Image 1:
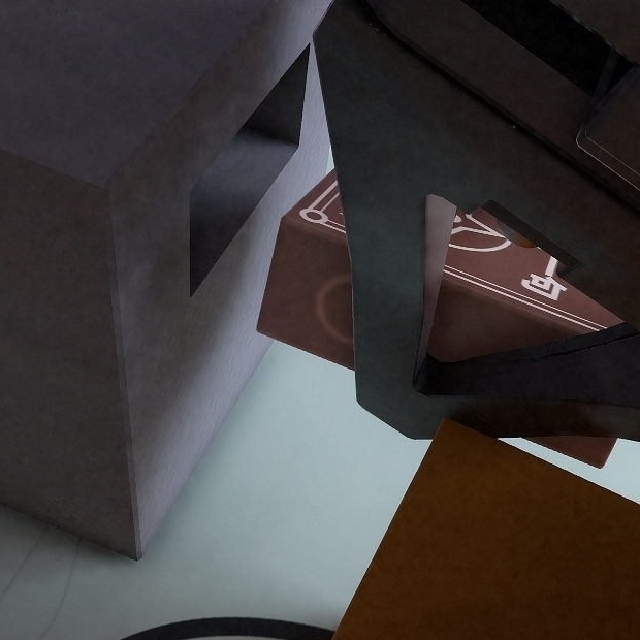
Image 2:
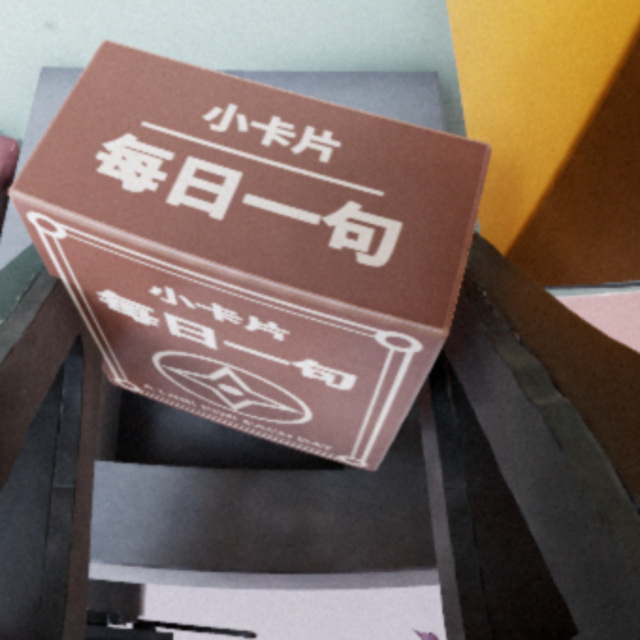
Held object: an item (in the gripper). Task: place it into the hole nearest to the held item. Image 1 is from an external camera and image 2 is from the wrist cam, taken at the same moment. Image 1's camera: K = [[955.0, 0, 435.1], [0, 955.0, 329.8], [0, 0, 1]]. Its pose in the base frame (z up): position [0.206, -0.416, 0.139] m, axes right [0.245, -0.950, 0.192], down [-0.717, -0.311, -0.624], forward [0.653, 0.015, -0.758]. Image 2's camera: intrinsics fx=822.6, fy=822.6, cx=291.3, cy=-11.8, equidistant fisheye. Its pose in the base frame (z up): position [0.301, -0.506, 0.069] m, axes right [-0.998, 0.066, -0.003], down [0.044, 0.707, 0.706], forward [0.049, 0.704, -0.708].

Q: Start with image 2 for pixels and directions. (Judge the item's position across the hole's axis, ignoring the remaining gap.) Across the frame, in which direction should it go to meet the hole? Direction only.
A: left
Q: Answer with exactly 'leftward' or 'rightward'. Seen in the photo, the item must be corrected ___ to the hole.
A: leftward
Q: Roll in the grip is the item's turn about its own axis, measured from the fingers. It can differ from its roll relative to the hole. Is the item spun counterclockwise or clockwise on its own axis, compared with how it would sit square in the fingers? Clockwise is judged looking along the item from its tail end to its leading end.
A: Clockwise
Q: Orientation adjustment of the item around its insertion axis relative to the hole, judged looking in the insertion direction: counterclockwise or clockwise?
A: counterclockwise
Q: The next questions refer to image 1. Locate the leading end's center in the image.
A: (315, 225)
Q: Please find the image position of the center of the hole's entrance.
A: (252, 165)
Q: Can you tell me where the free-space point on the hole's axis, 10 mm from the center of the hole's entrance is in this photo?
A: (307, 187)
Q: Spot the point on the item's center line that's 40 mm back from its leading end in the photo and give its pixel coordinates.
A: (548, 316)
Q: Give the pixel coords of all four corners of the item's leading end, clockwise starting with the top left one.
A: (280, 215), (367, 134), (341, 233), (253, 333)
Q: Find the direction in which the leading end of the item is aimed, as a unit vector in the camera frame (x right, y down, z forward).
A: [-0.93, -0.37, 0.07]
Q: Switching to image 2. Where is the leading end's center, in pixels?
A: (262, 370)
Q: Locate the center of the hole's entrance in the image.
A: (218, 398)
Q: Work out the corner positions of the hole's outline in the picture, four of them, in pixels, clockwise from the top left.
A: (94, 326), (352, 333), (356, 469), (78, 458)
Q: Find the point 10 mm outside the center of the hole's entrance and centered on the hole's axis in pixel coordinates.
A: (213, 380)
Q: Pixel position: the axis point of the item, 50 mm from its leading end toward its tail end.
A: (253, 199)
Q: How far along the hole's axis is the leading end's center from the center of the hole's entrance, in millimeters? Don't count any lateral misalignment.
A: 14.5 mm
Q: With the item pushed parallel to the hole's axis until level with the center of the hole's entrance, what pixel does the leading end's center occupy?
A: (264, 398)
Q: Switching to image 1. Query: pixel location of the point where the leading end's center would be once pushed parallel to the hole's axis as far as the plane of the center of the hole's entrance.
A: (232, 193)
